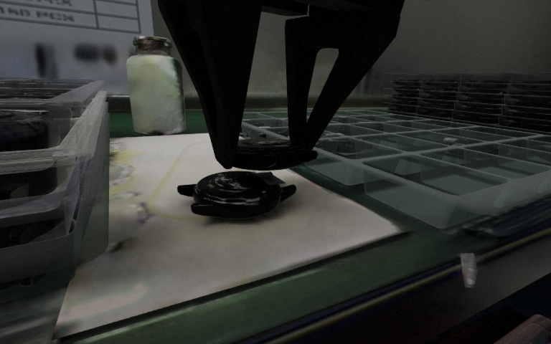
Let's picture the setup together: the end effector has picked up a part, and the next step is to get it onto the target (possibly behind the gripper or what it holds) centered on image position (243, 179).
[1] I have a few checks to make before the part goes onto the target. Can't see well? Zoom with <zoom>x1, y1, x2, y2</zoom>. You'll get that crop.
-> <zoom>140, 60, 340, 260</zoom>
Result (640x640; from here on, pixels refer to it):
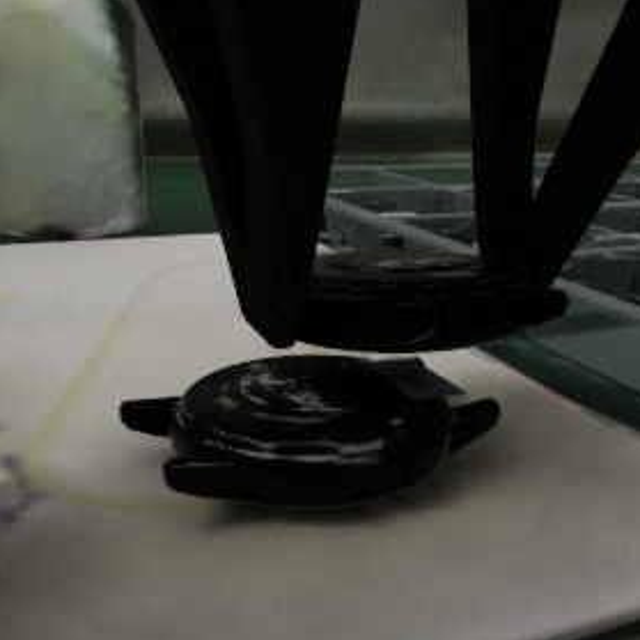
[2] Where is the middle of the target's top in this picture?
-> (331,382)
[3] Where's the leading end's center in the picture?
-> (399,327)
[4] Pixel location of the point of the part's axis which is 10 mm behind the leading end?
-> (399,269)
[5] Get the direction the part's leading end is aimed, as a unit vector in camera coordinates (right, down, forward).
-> [0.00, 0.97, 0.23]
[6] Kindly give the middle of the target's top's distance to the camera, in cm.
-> 14.6 cm
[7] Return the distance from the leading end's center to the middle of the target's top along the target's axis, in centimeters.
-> 0.63 cm
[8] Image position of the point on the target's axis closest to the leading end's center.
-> (331,345)
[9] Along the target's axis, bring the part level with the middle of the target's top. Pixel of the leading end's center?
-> (398,362)
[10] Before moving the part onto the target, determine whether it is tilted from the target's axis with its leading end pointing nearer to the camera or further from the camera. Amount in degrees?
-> nearer, 5 degrees
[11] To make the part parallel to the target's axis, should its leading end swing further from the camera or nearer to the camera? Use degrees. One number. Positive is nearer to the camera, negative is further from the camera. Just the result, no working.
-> -5
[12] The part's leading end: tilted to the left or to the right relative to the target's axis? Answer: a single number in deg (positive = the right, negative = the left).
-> 1
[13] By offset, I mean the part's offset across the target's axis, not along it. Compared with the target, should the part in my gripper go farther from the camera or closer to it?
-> It should go closer to the camera.
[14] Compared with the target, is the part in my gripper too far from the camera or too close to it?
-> It's too far from the camera.
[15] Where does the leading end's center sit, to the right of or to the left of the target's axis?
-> right
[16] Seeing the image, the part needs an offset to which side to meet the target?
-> The left
